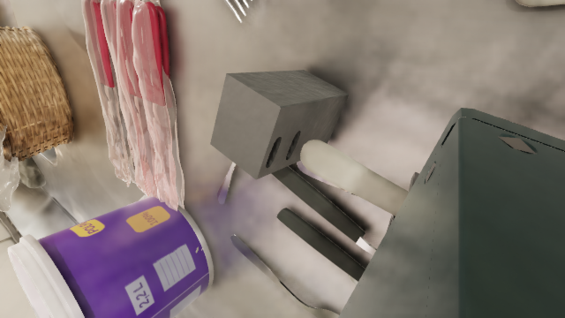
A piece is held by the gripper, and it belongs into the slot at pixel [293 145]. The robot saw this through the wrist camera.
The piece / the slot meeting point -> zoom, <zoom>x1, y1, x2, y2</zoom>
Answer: <zoom>230, 80, 420, 270</zoom>
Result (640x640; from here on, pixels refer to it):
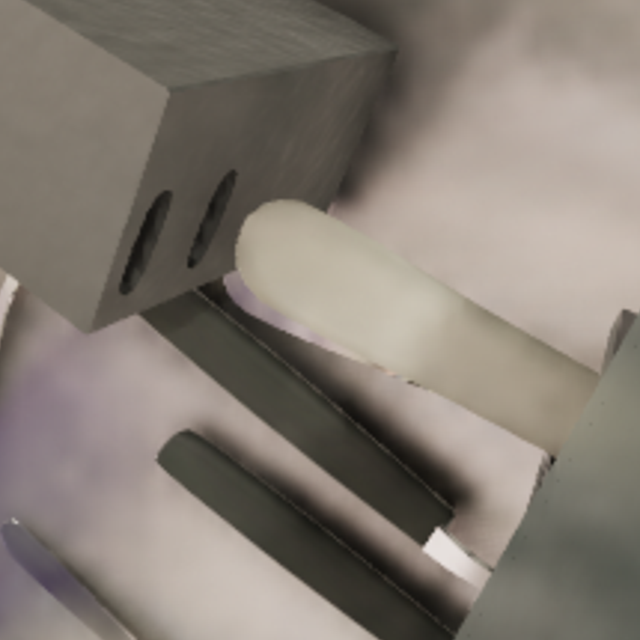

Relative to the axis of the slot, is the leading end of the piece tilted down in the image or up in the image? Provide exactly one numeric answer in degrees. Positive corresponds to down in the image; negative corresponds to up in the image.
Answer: +4.4

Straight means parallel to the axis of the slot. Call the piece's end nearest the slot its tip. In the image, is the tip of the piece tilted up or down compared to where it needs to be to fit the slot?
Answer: down

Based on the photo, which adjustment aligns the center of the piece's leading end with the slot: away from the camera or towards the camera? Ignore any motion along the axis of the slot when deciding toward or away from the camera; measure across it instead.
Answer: away

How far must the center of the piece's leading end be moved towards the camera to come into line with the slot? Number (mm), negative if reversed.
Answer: -7.5
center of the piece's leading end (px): (241, 230)
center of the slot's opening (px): (211, 220)
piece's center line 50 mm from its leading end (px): (515, 382)
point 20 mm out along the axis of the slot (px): (301, 280)
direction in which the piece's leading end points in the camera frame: [-0.79, -0.47, 0.40]
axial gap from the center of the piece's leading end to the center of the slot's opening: 8.9 mm
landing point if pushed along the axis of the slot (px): (201, 203)
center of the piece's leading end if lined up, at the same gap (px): (250, 246)
